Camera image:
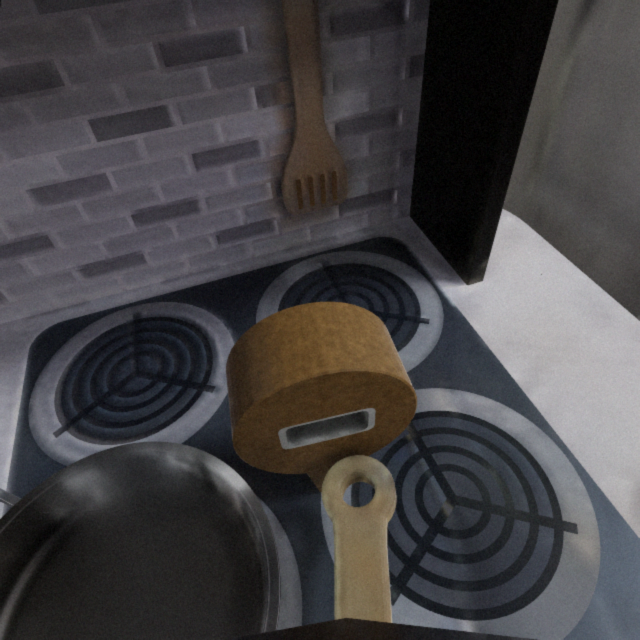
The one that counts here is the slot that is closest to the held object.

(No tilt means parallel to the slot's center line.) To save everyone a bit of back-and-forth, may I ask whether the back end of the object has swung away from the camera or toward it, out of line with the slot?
Toward

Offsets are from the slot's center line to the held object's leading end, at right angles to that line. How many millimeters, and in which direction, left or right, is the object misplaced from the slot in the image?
8 mm, right

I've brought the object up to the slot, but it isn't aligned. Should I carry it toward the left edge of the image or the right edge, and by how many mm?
The left edge, 8 mm

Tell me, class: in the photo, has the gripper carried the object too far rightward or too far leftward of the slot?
It has carried it too far rightward.

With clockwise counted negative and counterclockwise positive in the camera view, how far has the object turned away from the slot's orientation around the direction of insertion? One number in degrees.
+6.8°

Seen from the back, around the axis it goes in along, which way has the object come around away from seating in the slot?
Counterclockwise

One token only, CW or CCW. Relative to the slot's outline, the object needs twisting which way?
CW

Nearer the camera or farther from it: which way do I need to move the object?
Nearer the camera.

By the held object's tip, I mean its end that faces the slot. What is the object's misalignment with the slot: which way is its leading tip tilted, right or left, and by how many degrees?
Right, 14.1 degrees

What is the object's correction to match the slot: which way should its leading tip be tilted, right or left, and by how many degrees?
Left, 14.1 degrees

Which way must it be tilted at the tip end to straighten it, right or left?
left
